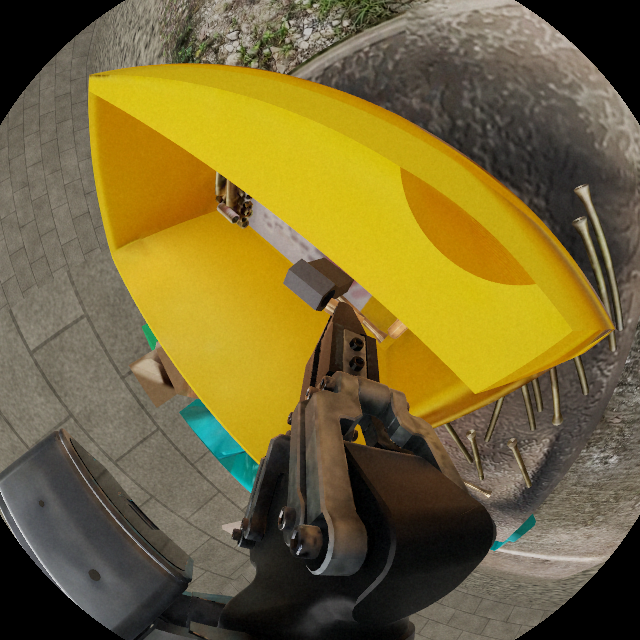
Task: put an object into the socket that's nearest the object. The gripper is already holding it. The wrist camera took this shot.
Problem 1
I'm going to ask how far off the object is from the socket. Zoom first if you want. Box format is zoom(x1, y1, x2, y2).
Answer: zoom(260, 250, 360, 350)
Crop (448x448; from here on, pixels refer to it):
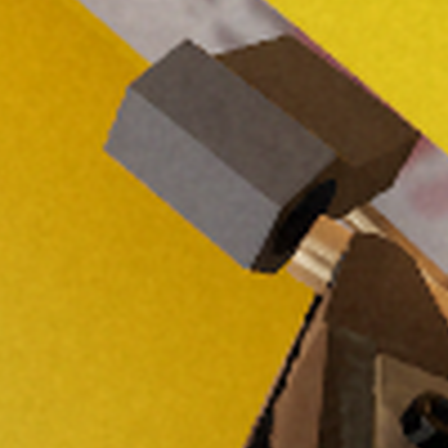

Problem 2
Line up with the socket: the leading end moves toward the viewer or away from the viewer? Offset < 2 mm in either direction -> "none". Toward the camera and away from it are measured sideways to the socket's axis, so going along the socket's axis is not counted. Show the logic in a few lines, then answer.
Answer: Leading end at (304, 243), socket at (304, 218)
Gap along the axis ≈ 3.0 mm
Pushed straight in, it lands at (286, 228)
Its miss has a component of 7.7 px toward the viewer
Scale that way ≈ 2.29 px/mm
Offset = 7.7 / 2.29 = 3.4 mm
So: away

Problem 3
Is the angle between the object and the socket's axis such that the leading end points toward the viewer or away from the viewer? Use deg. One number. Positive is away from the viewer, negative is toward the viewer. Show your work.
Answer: If it were straight, the object would be seen about 75° from end-on
It's seen about 87° from end-on
Its rear end leans 87 - 75 = 12° away from the viewer, so its leading end points toward the viewer
So: -12
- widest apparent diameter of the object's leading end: 69 px
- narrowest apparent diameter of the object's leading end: 4 px
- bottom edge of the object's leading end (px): (286, 272)
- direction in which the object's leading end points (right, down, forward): [-0.85, -0.53, 0.05]
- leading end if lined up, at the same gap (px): (322, 232)
